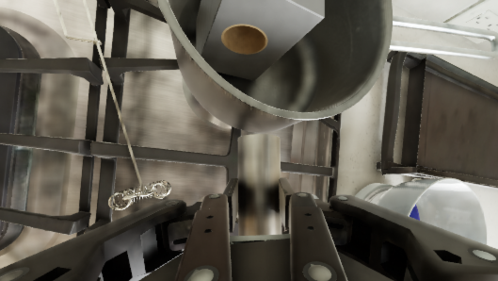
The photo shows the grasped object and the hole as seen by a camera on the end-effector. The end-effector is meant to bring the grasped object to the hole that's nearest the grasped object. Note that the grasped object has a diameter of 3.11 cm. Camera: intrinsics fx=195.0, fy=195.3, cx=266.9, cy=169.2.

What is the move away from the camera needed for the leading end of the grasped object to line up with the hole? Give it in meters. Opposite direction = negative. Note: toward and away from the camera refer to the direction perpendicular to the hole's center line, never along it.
0.0099
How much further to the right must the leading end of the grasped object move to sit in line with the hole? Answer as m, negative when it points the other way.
-0.0109
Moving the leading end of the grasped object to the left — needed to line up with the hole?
Yes
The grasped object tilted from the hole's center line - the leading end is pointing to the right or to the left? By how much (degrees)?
Left, 1°
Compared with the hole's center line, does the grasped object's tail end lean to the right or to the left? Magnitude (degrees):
Right, 1°
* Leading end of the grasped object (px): (259, 138)
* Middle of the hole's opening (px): (244, 40)
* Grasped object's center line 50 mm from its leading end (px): (259, 206)
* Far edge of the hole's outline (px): (245, 53)
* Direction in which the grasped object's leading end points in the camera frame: [-0.01, -1.00, 0.04]
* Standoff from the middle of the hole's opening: 0.0775 m
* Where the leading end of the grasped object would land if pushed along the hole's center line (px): (259, 33)
